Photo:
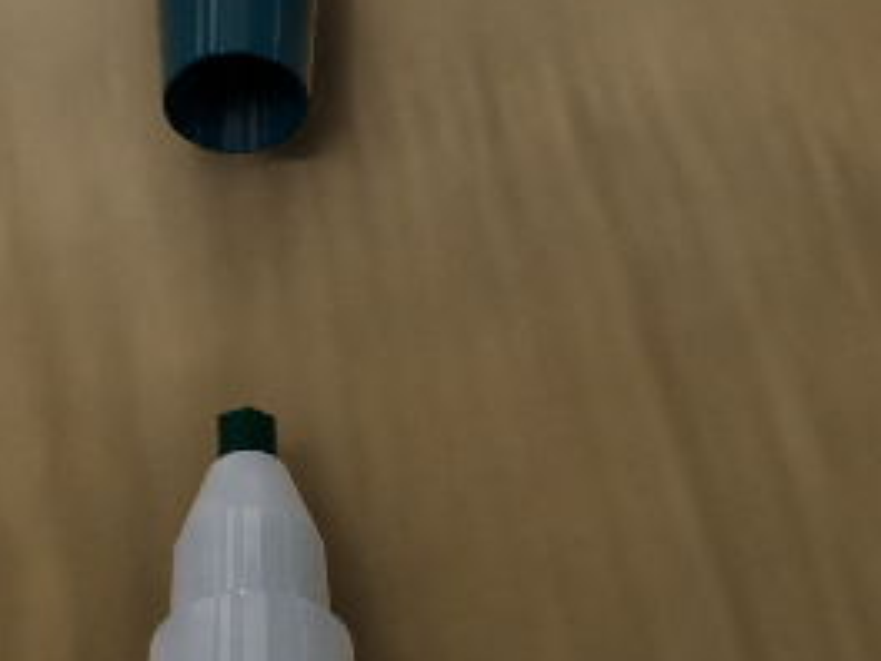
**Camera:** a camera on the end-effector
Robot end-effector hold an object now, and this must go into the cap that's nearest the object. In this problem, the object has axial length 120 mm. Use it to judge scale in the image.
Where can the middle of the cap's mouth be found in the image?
(235, 103)

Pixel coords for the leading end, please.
(240, 409)

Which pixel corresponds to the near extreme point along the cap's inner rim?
(235, 53)

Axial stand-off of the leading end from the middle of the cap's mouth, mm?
33.6 mm

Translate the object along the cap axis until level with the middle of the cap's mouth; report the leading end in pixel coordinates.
(239, 126)

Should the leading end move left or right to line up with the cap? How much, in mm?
Left, 0.4 mm

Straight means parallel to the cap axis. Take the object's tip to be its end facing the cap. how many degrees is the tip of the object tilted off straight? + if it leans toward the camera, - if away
-3°

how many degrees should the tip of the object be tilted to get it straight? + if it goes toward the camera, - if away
+3°

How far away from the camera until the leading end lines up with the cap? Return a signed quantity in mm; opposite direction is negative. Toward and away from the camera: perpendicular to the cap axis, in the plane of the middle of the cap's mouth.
-3.1
